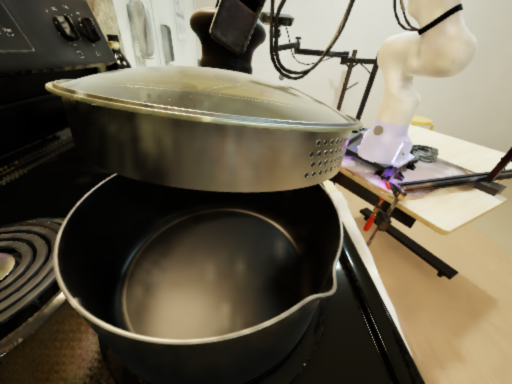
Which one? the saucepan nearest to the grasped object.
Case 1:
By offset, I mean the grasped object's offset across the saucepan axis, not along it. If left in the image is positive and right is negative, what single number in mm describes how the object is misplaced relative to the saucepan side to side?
-8 mm
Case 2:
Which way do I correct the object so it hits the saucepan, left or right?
left
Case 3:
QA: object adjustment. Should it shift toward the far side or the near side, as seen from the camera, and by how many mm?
Near side, 34 mm
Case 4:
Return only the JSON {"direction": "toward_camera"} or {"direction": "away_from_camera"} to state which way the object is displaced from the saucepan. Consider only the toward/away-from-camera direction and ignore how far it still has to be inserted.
{"direction": "away_from_camera"}
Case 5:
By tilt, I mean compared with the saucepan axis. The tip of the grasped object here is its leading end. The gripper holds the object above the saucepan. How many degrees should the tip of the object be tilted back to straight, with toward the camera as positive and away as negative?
-7°
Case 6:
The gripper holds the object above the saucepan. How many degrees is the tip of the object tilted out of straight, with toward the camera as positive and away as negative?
+7°
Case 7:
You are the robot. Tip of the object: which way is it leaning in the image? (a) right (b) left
b
